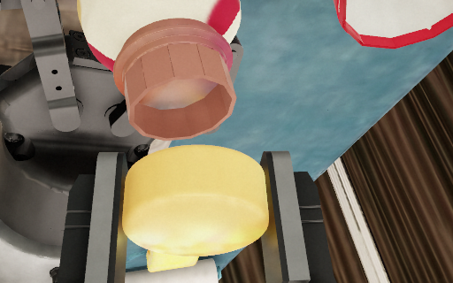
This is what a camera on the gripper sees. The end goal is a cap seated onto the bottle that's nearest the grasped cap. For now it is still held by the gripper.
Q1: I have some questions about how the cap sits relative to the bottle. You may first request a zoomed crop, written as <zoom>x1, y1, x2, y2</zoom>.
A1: <zoom>40, 0, 290, 250</zoom>
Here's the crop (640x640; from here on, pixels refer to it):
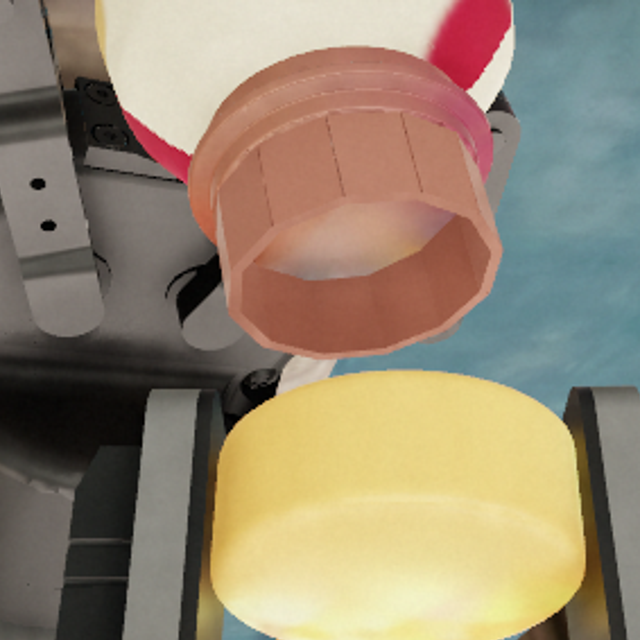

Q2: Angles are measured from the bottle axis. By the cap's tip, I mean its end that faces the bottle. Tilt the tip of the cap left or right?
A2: Left

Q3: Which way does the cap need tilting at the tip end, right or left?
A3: Left

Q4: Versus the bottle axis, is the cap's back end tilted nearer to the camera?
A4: Yes

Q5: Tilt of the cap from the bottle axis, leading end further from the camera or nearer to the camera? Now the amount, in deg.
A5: Further, 2°

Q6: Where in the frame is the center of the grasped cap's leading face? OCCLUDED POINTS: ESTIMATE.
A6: (401, 452)

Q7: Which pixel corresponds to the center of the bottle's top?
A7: (367, 284)

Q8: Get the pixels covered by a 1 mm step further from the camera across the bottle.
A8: 4.8

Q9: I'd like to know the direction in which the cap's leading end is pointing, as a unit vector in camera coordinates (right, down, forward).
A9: [-0.06, -0.84, 0.55]

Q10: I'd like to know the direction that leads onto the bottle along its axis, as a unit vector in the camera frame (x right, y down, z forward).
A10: [-0.21, -0.84, 0.51]

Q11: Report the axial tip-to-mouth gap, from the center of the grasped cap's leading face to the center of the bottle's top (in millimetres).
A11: 23.1 mm

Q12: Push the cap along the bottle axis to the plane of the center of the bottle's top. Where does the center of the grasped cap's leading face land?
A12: (365, 283)

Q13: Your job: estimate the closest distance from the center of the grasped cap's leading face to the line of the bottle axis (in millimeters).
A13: 0.4 mm

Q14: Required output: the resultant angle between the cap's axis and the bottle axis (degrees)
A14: 9°
